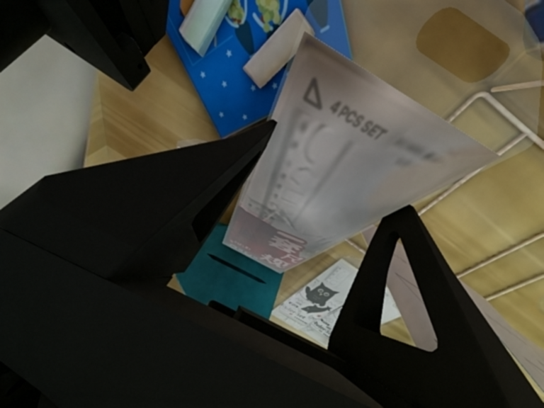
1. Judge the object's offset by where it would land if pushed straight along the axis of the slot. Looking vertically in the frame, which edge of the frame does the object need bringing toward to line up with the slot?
The bottom edge
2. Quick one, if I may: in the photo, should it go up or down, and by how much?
Down, 11.8 mm
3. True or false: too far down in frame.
False
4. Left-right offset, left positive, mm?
-15.7 mm
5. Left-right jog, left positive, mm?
15.7 mm
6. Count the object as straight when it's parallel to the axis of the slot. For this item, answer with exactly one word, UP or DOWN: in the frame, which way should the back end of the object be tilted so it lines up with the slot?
UP
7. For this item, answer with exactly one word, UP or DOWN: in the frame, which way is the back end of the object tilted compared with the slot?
DOWN
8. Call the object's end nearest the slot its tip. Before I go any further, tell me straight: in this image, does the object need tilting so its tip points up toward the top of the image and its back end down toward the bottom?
No
